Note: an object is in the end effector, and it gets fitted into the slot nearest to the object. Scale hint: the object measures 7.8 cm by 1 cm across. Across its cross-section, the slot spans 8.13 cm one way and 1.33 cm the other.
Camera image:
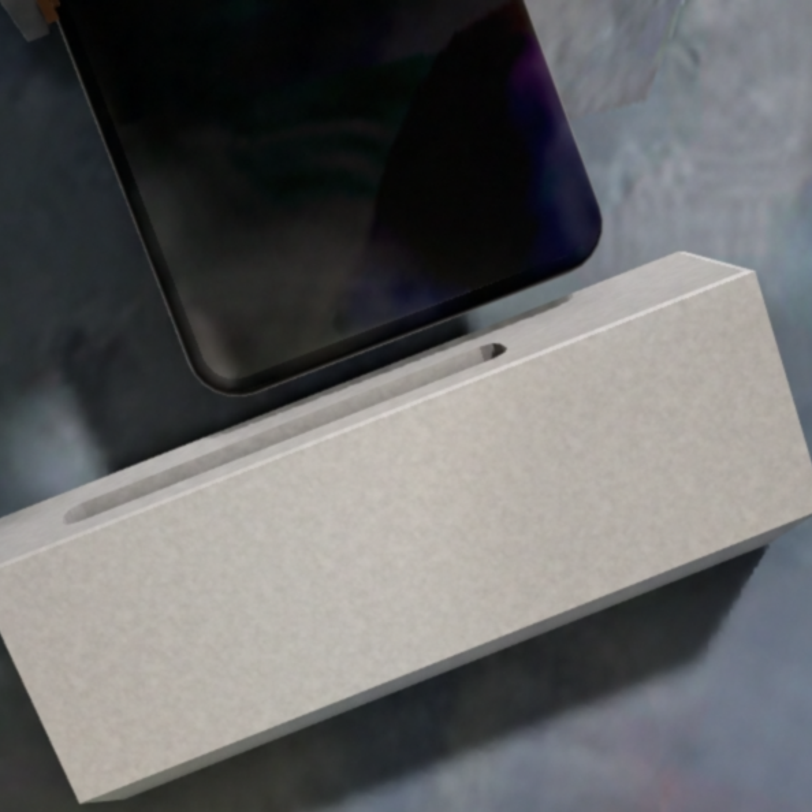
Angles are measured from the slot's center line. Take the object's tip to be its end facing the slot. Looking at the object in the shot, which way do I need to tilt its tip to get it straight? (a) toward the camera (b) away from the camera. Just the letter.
b
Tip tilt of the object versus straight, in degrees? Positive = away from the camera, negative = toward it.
-13°
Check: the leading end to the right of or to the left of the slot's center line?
Right
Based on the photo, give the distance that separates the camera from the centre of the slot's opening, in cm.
27.5 cm
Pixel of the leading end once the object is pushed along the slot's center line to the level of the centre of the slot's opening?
(421, 361)
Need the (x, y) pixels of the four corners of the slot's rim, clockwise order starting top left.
(65, 509), (495, 340), (512, 351), (60, 528)
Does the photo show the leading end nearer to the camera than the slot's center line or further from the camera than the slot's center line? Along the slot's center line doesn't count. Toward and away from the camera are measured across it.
Further
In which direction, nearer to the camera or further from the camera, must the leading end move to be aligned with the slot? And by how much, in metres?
0.0142 m nearer
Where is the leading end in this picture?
(411, 333)
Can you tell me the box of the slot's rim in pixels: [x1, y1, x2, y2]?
[60, 340, 512, 528]
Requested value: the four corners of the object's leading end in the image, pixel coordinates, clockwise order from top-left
(227, 402), (598, 261), (590, 266), (230, 403)
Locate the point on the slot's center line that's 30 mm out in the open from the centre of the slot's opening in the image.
(219, 267)
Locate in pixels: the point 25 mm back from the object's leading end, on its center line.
(361, 201)
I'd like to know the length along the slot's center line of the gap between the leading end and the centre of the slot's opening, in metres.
0.0054
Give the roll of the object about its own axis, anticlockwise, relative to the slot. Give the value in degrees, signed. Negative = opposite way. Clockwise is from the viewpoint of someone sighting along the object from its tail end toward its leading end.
-2
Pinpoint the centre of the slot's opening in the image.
(283, 432)
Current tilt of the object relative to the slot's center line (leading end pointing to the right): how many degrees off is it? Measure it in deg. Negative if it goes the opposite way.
0
